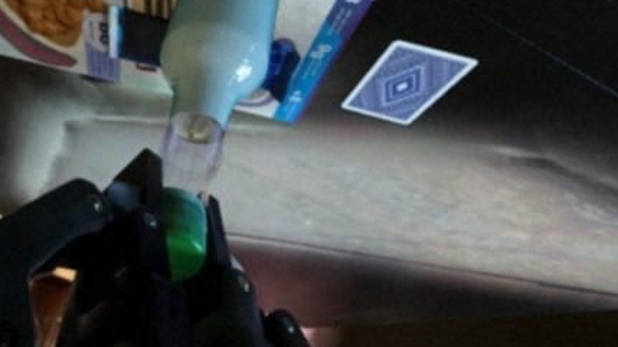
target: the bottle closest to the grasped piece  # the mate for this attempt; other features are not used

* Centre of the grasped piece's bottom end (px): (169, 213)
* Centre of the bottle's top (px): (179, 199)
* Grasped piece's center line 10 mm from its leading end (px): (168, 234)
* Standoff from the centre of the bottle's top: 6 mm
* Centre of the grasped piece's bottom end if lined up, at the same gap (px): (175, 214)
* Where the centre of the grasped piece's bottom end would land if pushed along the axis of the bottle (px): (173, 197)
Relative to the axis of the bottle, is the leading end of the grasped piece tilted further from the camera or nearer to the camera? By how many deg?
23.3° further
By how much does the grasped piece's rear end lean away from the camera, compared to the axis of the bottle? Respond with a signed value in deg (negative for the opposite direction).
-23.3
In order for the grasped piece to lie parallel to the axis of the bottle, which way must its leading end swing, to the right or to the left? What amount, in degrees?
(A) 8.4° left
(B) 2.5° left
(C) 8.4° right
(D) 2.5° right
C
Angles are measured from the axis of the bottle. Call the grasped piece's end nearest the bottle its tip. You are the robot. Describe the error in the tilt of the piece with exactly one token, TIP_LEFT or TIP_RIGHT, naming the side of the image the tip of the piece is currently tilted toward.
TIP_LEFT
